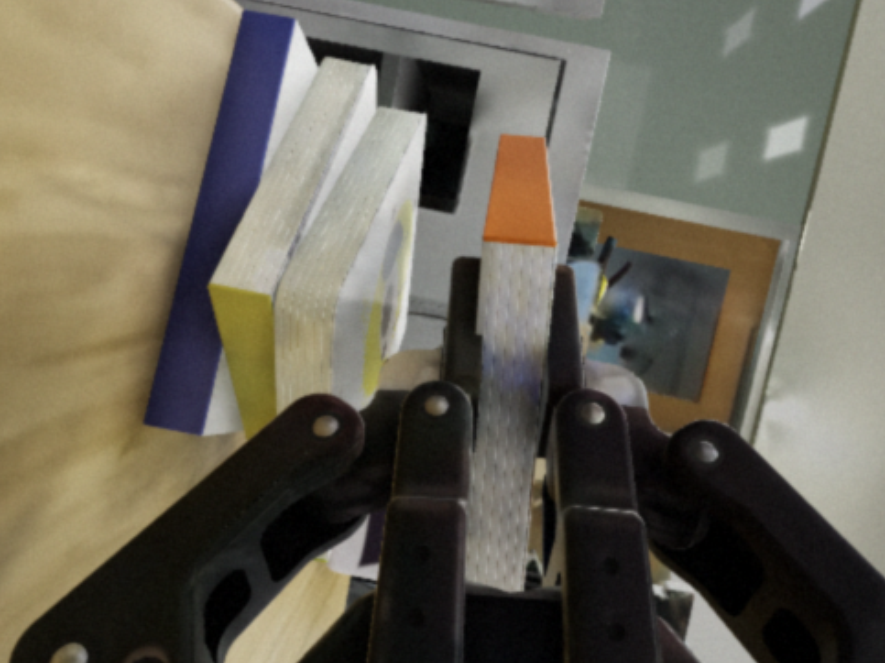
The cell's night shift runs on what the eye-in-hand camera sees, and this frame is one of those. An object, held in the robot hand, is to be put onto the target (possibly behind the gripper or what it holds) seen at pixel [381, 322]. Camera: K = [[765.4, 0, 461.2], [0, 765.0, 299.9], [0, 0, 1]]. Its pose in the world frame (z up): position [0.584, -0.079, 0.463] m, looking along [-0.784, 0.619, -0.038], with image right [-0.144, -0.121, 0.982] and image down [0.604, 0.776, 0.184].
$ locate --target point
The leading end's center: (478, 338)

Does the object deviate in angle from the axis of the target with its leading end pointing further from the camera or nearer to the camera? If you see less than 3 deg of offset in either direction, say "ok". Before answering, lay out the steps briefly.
If it were straight, the object would be seen about 90° from end-on
It's seen about 88° from end-on
Its rear end leans 90 - 88 = 2° nearer to the camera, so its leading end points further from the camera
Final answer: ok
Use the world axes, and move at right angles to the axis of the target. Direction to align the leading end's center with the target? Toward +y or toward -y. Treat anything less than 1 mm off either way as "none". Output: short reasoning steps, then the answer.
Move toward the bottom of the picture ≈ 0.7 mm, along [0.66, 0.76, 0.00]
Move further from the camera ≈ 14.4 mm, along [-0.76, 0.66, 0.00]
y: 0.7 × 0.76 + 14.4 × 0.66 = 10.0 mm
Final answer: +y
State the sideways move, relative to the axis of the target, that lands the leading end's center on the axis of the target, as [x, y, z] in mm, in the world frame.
[-10.4, 10.0, 0.0]
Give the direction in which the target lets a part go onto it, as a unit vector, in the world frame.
[0.00, 0.00, -1.00]
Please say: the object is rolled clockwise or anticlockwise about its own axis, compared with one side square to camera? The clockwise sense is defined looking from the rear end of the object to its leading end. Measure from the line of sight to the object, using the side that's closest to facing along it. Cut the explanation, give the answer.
anticlockwise
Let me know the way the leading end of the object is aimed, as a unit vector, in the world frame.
[0.06, 0.10, -0.99]
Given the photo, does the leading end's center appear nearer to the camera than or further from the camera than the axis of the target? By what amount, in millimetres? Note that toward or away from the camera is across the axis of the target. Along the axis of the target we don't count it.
Unclear from this view: somewhere between 28.0 mm nearer and 11.0 mm nearer. A closer look or another angle would help.
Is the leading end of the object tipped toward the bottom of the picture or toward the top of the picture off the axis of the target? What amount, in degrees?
down, 6 deg
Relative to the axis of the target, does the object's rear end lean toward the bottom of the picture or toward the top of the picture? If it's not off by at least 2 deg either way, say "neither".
up
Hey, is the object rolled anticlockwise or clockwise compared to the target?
clockwise
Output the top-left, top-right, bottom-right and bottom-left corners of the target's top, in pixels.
(428, 104), (405, 328), (330, 564), (337, 309)
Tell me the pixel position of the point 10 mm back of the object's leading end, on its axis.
(516, 340)
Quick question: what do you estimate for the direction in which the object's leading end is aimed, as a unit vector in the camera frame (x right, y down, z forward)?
[-1.00, -0.07, 0.05]
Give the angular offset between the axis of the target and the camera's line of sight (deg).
82 deg
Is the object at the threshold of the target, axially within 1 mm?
no
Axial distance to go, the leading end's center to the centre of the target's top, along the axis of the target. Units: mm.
27.9 mm
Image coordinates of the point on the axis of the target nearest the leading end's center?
(478, 340)
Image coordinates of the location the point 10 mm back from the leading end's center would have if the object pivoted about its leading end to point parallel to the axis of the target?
(515, 345)
